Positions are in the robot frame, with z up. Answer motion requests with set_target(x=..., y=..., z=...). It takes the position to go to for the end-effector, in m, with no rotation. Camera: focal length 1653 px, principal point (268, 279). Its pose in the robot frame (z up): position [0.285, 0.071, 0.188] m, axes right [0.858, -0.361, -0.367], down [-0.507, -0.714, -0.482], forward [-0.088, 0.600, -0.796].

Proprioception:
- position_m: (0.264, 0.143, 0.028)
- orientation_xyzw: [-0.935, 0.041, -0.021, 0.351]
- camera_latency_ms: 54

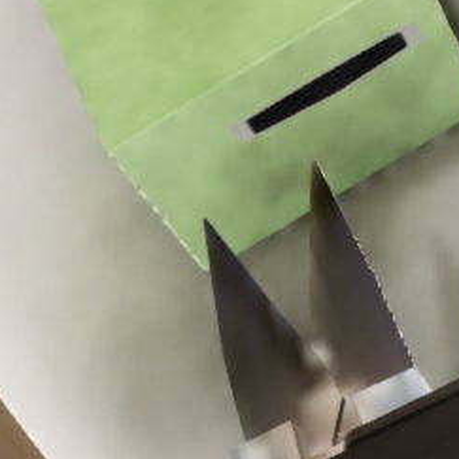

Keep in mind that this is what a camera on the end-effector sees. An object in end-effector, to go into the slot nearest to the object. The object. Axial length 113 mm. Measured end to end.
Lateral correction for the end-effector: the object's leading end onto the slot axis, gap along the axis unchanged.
set_target(x=0.279, y=0.143, z=0.029)
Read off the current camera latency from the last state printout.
54 ms
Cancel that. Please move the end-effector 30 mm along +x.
set_target(x=0.294, y=0.143, z=0.028)
